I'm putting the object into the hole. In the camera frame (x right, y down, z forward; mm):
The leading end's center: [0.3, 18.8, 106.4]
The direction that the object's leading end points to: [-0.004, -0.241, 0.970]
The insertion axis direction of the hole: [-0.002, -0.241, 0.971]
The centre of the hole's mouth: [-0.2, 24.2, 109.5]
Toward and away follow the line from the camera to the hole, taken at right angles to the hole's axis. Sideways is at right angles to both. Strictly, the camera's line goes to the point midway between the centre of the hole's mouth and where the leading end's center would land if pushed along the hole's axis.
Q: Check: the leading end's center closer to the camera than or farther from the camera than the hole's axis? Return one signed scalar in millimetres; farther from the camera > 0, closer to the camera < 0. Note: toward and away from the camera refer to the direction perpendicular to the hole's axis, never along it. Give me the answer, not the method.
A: -6.0
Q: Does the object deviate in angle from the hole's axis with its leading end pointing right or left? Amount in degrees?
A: 0.1° left
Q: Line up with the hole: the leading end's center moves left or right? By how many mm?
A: 0.5 mm left
